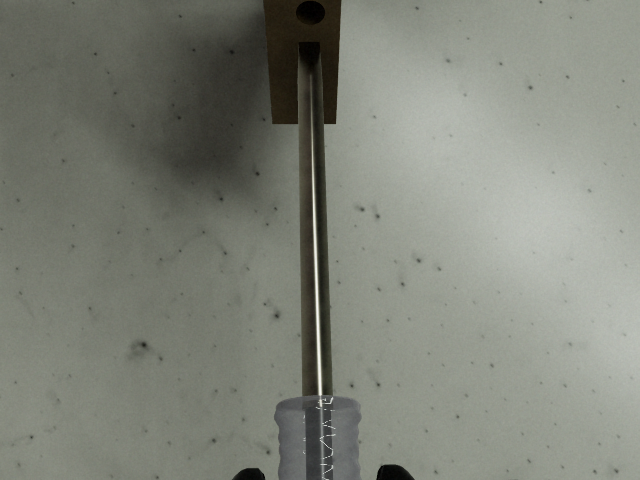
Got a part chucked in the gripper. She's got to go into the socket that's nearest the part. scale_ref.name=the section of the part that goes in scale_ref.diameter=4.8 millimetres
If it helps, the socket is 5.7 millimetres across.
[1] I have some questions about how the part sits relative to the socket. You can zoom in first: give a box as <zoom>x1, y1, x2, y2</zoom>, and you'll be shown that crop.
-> <zoom>170, 0, 430, 260</zoom>
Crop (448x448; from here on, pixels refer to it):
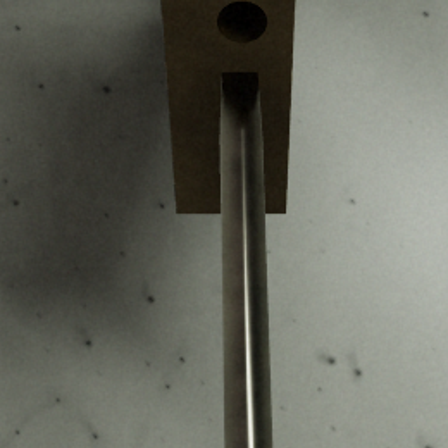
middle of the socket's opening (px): [242, 22]
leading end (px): [239, 73]
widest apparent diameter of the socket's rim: 51 px
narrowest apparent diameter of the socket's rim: 41 px
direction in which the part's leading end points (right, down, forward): [-0.03, -0.91, 0.42]
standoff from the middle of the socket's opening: 2.3 mm
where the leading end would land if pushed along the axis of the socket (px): [239, 60]
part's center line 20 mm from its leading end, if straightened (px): [239, 202]
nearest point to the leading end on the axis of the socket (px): [242, 36]
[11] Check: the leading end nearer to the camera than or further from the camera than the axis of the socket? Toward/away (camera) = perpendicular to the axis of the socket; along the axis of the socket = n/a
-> further
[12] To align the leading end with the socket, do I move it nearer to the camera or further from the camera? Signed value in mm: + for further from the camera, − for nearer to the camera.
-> -5.3
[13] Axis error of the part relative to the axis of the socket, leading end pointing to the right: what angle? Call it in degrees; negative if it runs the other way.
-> -1.2
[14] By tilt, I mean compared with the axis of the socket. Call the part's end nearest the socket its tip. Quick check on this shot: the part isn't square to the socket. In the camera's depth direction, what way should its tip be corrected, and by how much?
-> Away from the camera, 7.9°
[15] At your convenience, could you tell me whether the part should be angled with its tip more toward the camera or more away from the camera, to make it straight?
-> Away
